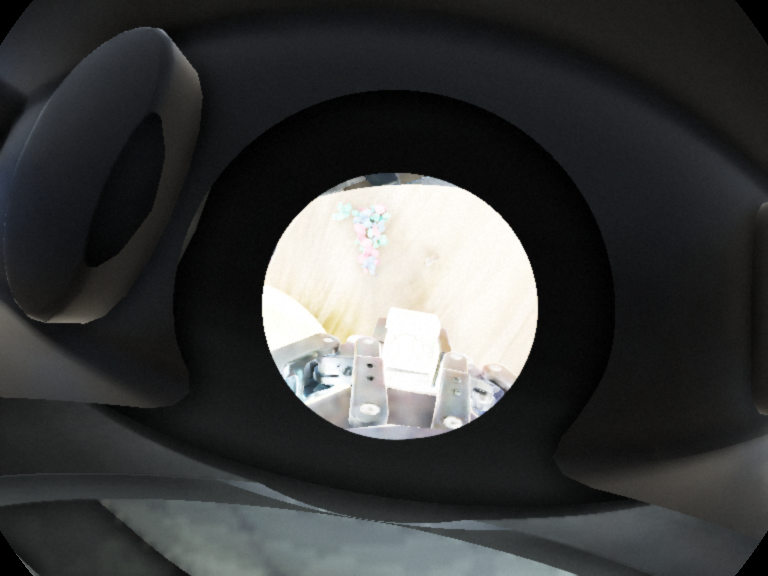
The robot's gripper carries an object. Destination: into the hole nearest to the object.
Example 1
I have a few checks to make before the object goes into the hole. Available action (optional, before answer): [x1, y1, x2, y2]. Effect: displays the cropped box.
[340, 300, 460, 420]
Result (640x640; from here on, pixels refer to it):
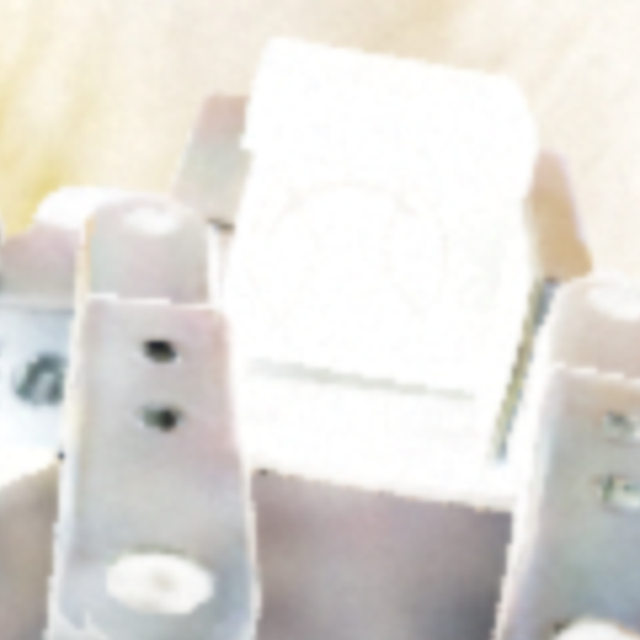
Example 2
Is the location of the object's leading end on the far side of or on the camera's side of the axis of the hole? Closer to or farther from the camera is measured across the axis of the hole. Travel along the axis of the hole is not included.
Camera's side
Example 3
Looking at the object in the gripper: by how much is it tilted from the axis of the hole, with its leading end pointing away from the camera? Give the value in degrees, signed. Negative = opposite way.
3
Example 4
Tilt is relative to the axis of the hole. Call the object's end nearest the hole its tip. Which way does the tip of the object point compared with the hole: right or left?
Left
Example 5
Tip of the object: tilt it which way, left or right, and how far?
5° to the right
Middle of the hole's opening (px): x=365, y=347
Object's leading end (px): x=348, y=328
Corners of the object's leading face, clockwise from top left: x=230, y=266, x=470, y=307, x=484, y=398, x=206, y=351
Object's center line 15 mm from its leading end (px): x=371, y=206
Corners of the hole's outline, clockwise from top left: x=253, y=297, x=498, y=325, x=496, y=404, x=210, y=370
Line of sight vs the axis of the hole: 73 deg
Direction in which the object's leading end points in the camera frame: [-0.16, 0.98, 0.12]
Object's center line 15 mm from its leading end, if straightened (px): x=361, y=203
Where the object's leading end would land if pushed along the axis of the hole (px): x=343, y=373
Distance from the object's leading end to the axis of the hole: 11.6 mm
